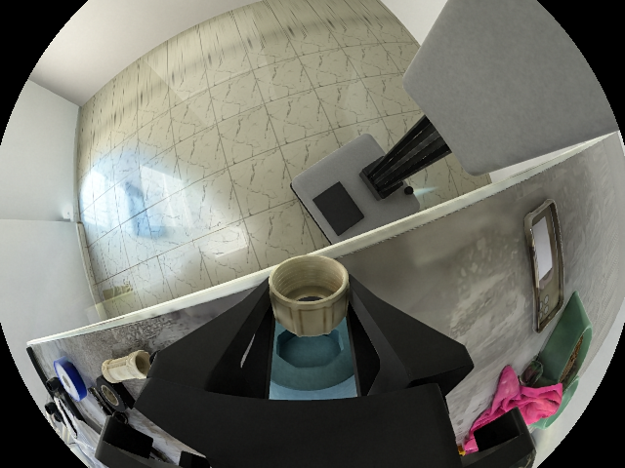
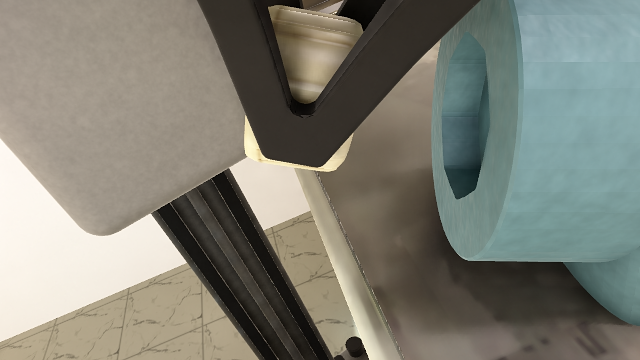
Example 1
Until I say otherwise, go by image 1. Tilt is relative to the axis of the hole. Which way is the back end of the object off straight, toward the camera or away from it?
Toward the camera, by 11°.
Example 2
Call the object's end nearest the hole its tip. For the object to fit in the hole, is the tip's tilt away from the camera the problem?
Yes
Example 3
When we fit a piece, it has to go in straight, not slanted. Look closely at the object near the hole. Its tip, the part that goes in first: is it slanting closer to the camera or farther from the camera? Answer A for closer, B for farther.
B
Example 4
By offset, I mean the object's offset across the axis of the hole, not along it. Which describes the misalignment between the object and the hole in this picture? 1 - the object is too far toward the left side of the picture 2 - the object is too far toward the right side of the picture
2
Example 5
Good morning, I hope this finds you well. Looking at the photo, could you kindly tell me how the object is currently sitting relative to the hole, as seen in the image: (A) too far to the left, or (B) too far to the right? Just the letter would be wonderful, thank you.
B
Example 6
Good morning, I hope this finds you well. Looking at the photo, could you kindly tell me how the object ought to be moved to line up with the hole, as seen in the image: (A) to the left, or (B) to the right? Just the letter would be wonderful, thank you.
A
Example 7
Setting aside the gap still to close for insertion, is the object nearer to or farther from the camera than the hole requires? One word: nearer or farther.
nearer
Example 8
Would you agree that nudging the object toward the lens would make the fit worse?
Yes
